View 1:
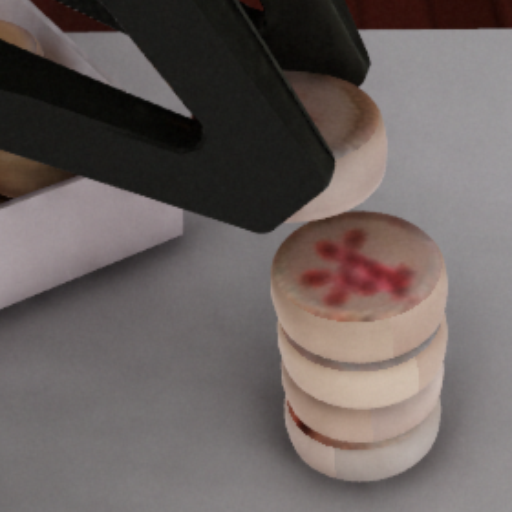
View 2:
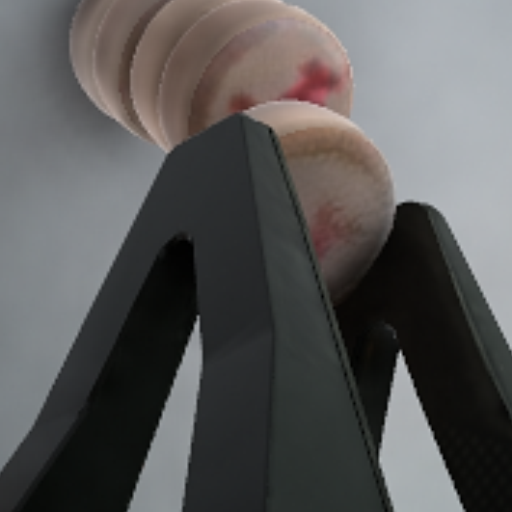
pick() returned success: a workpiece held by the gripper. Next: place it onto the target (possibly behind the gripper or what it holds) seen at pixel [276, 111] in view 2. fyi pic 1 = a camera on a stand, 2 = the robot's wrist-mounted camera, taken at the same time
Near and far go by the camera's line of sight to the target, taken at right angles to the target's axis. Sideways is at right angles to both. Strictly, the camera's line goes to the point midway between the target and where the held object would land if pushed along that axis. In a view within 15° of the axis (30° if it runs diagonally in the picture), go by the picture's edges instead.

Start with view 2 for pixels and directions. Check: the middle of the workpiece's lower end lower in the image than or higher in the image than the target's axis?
Lower
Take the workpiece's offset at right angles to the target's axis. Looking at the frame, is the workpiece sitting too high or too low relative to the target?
Too low
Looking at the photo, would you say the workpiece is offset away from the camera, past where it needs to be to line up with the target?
No
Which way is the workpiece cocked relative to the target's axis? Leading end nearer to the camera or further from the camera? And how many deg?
3° further
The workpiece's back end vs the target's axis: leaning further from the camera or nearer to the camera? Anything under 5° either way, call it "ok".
ok
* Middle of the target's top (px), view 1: (358, 260)
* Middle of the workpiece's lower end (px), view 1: (295, 173)
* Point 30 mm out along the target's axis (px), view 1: (343, 92)
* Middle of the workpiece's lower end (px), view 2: (268, 197)
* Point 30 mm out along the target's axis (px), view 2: (408, 199)
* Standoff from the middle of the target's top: 12.4 mm
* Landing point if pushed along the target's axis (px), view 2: (221, 160)
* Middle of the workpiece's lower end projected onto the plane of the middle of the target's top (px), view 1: (303, 238)
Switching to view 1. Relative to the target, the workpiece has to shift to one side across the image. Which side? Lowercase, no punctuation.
right
